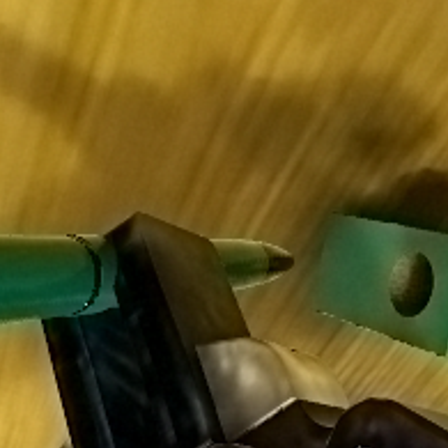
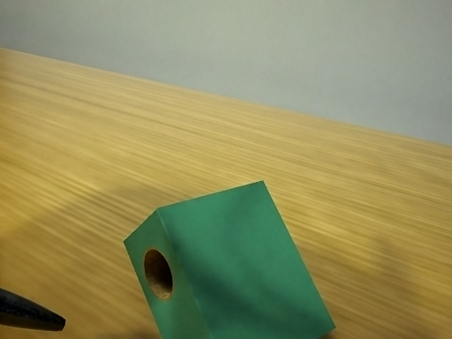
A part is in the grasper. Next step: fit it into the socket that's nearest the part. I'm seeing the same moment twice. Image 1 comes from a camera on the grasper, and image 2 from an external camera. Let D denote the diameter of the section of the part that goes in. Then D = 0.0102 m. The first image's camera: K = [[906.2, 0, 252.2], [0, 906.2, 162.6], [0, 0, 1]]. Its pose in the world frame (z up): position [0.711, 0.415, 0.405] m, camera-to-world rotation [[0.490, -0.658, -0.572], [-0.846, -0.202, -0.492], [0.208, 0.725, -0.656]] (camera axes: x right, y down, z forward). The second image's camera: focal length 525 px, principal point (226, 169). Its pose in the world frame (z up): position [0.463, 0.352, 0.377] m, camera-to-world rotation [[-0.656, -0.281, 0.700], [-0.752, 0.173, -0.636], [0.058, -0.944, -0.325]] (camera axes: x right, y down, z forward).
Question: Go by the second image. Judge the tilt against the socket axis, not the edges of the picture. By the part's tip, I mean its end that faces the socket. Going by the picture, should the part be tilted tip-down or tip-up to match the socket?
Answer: tip-up
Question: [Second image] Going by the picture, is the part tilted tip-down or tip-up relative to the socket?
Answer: tip-down
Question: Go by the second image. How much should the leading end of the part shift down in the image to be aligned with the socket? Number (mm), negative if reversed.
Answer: -5
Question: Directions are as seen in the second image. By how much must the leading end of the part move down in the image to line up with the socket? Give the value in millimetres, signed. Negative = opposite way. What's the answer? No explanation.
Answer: -5
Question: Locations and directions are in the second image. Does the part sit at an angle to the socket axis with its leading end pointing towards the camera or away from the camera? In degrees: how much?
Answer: towards, 1.8°
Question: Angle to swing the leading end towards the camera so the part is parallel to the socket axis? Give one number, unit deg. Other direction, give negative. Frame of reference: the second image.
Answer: -1.8
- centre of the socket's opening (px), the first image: (410, 284)
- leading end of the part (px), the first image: (288, 260)
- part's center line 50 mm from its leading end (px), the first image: (185, 267)
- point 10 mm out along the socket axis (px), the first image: (378, 278)
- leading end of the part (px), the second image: (64, 325)
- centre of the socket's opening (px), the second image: (157, 273)
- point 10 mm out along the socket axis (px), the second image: (130, 283)
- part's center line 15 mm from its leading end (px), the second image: (10, 309)
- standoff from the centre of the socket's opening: 33 mm
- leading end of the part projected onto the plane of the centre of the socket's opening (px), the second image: (163, 287)
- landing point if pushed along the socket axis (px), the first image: (398, 280)
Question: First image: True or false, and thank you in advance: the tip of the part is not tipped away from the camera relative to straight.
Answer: False
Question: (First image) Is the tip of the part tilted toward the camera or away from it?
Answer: away
